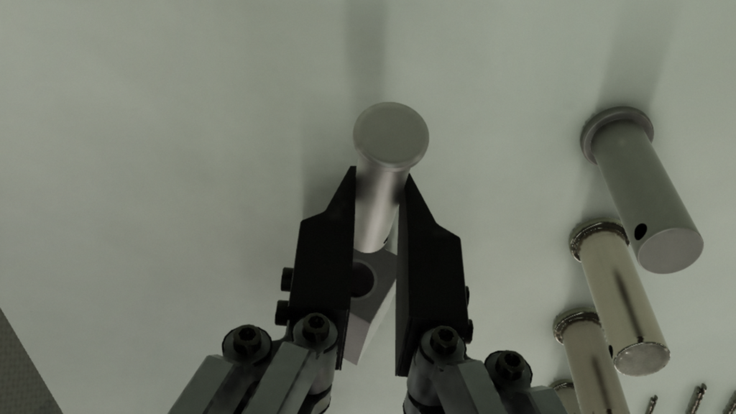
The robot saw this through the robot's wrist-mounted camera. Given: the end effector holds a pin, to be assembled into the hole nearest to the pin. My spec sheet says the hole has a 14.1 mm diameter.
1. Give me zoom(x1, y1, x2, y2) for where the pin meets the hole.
zoom(250, 80, 460, 290)
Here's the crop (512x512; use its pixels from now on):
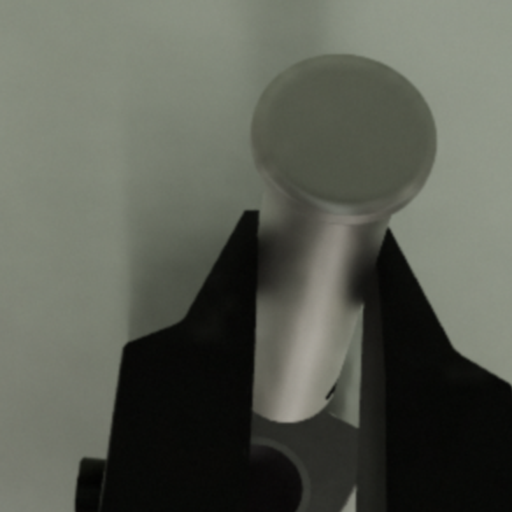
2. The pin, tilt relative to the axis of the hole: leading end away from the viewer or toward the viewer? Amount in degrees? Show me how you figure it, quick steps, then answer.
If it were straight, the pin would be seen about 28° from end-on
It's seen about 23° from end-on
Its back end leans 28 - 23 = 5° toward the viewer, so its leading end points away from the viewer
=> away, 5°
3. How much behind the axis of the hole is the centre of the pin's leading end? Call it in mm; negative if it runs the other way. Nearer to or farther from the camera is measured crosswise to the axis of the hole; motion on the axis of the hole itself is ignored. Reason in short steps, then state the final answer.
Leading end at (285, 375), hole at (256, 486)
Gap along the axis ≈ 35.2 mm
Pushed straight in, it lands at (259, 483)
Its miss has a component of 3.9 px away from the viewer
Scale that way ≈ 6.07 px/mm
Offset = 3.9 / 6.07 = 0.6 mm
=> 0.6
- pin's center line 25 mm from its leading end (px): (304, 296)
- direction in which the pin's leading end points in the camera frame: [-0.09, 0.41, 0.91]
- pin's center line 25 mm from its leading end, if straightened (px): (308, 278)
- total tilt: 6°
